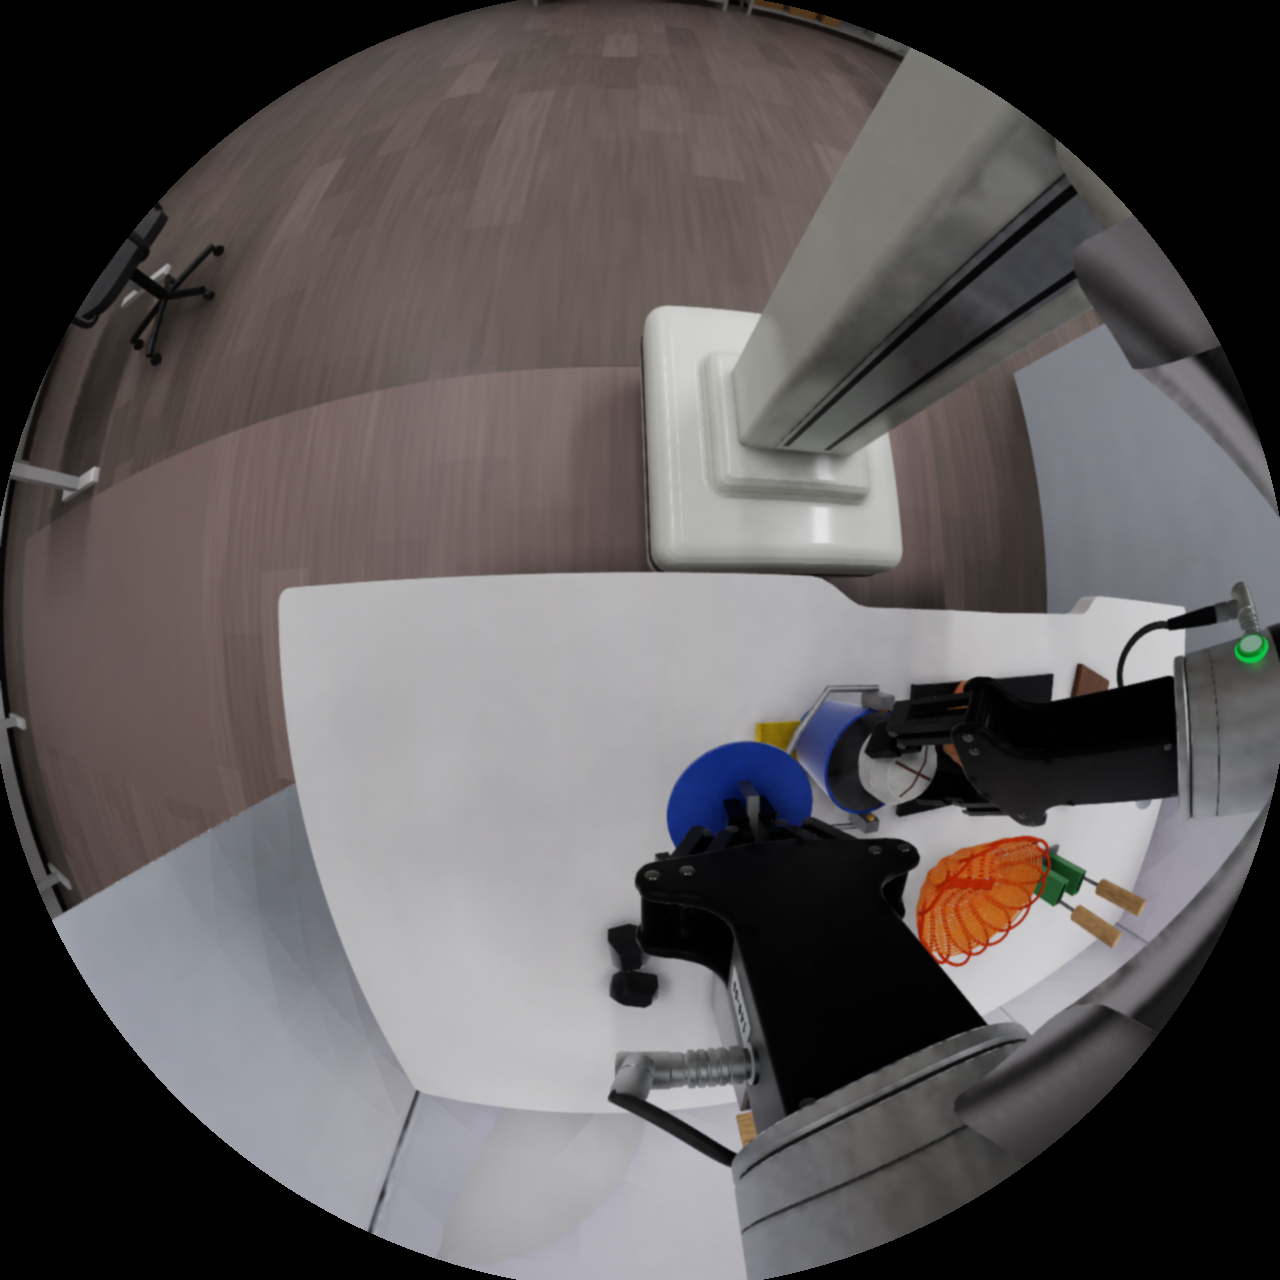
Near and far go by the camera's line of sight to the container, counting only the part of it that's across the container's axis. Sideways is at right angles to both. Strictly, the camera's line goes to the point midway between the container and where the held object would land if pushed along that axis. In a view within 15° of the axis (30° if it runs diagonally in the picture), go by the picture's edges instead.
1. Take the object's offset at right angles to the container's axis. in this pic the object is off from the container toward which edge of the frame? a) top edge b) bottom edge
a
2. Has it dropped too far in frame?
No
